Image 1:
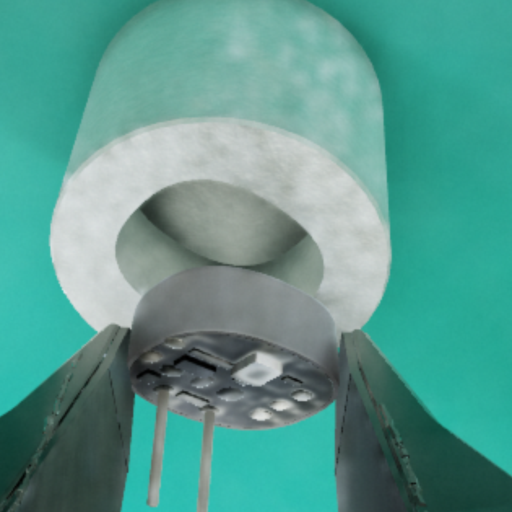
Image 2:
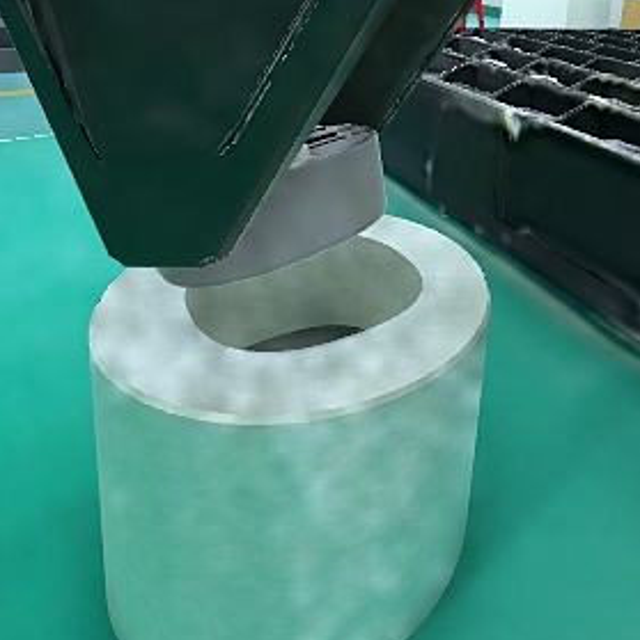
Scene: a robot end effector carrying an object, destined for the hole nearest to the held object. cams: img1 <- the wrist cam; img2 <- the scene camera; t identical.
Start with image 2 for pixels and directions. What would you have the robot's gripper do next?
Tilt the object's back end 14.1° to the right and 7.5° nearer to the camera, pivoting on its leading end. Move the object 3.8 mm to the right and 1.0 mm further from the camera. Then push it straight in.
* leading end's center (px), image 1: (236, 315)
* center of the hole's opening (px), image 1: (219, 262)
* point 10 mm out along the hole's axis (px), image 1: (213, 312)
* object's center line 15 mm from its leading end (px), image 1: (229, 417)
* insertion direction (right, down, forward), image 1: [0.05, -0.63, 0.78]
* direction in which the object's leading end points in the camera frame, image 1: [0.04, -0.82, 0.57]
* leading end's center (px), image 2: (279, 236)
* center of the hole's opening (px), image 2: (310, 282)
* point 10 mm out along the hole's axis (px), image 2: (312, 212)
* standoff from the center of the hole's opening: 7.4 mm
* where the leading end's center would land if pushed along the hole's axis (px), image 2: (278, 289)
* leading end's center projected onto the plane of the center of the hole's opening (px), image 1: (239, 278)
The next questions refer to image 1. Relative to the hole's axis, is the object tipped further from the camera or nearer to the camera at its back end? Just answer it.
further
